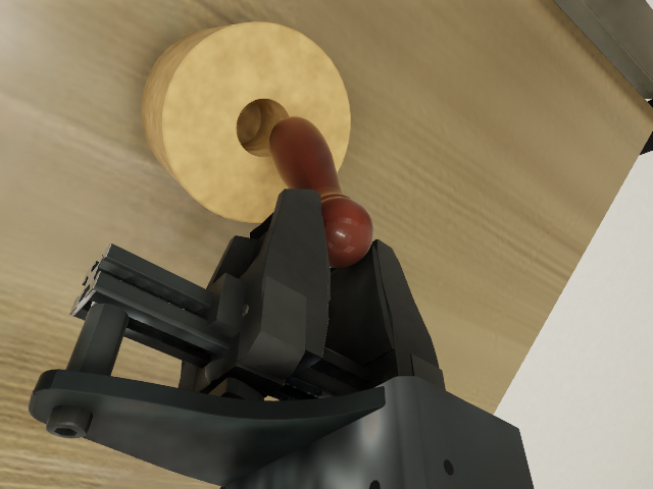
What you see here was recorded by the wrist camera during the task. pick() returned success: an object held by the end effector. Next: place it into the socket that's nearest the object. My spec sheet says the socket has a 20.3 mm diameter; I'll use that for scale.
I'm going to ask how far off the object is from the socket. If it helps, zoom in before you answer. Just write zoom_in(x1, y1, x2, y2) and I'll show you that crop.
zoom_in(210, 30, 450, 270)
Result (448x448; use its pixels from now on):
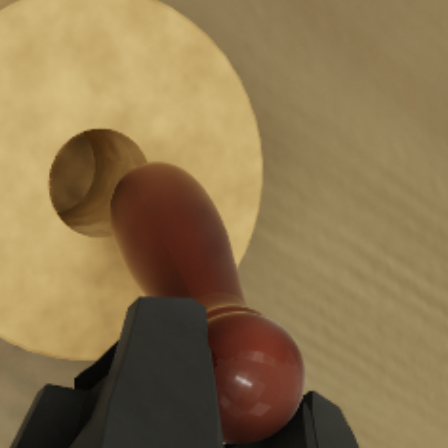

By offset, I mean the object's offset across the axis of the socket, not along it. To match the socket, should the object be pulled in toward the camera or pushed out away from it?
Pulled in

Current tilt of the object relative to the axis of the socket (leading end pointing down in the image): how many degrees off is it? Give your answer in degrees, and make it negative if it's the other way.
-17

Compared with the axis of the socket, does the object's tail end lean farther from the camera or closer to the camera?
closer

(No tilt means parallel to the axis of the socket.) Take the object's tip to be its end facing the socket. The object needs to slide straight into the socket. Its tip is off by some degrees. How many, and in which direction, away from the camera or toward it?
6 degrees, away from the camera.

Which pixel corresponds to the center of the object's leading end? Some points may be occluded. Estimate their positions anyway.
(154, 202)

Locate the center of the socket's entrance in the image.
(101, 184)

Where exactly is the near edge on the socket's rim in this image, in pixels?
(51, 166)

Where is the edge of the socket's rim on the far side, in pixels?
(148, 200)

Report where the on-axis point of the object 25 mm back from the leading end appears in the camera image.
(181, 259)

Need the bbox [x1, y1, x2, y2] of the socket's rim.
[48, 128, 151, 237]

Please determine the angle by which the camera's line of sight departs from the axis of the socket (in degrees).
20

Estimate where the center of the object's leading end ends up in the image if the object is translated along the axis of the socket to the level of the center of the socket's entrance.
(141, 198)

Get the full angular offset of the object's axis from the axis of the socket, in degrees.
18
